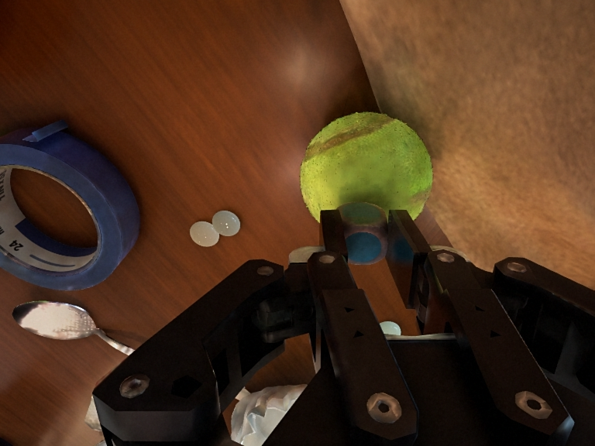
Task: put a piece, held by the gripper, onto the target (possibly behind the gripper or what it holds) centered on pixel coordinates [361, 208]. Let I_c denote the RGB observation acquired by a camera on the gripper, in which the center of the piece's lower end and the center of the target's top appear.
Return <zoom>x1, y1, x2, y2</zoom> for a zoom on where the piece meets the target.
<zoom>300, 170, 400, 270</zoom>
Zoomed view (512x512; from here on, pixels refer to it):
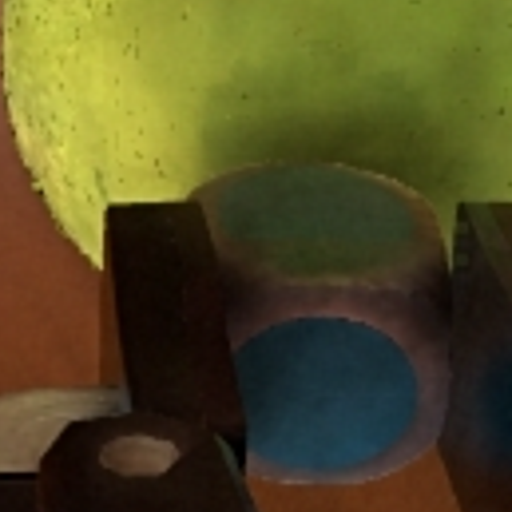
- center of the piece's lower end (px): [295, 253]
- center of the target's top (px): [314, 194]
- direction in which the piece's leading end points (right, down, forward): [0.00, -0.50, 0.87]
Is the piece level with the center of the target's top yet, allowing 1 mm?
no
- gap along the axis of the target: 7 mm
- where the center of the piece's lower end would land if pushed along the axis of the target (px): [300, 214]
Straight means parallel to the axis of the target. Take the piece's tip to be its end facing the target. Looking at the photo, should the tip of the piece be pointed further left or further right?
It should be pointed further right.
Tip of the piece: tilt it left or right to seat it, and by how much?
Right by 11°
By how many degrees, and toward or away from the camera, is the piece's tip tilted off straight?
3 degrees, away from the camera.
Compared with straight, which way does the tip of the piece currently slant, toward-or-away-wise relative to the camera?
Away from the camera
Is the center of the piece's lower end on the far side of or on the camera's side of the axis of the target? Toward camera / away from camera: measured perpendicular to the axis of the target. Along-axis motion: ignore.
far side
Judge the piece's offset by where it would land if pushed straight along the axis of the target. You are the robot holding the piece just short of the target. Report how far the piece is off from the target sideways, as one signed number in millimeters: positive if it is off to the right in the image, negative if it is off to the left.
-1 mm
